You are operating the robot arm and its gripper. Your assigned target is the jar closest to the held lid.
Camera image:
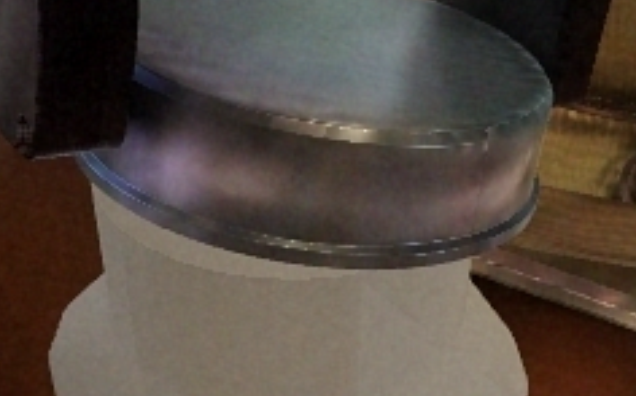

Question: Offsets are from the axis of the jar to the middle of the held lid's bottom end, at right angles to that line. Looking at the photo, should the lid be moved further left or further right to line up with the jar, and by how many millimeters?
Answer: Further left, 2.4 mm
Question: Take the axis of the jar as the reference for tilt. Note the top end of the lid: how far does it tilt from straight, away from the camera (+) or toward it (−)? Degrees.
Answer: 6°
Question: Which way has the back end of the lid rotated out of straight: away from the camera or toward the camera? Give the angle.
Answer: Away from the camera, 6°
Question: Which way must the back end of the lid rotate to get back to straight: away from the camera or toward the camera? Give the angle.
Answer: Toward the camera, 6°
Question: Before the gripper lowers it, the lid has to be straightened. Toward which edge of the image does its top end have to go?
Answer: Left
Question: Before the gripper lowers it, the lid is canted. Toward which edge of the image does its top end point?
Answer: Right
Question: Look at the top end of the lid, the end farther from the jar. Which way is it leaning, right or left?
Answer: Right
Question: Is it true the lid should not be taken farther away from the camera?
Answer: No
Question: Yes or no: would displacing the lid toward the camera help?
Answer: No
